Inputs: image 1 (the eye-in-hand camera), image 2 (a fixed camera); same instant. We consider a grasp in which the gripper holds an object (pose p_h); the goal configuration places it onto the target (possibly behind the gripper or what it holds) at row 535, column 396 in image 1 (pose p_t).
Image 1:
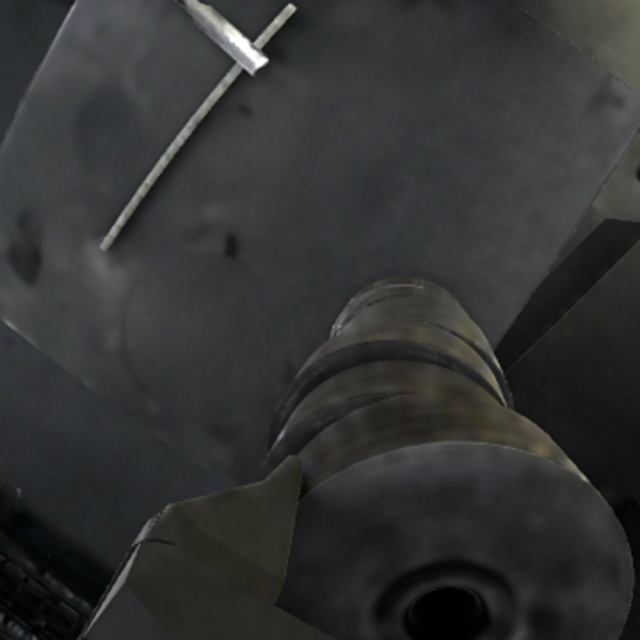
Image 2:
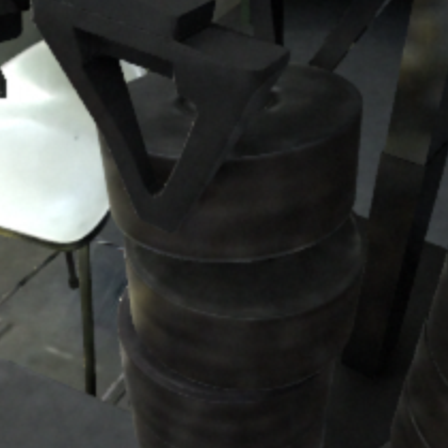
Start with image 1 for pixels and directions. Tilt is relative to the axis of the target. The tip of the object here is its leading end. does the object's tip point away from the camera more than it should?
yes

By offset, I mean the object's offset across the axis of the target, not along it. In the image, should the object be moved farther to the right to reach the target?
No

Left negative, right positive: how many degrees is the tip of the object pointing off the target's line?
-6°

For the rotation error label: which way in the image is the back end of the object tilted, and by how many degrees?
Right, 6°

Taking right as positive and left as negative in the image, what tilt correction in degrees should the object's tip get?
6°

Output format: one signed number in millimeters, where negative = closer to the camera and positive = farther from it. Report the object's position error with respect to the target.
-4

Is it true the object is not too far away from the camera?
Yes

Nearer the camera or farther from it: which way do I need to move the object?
Farther from it.
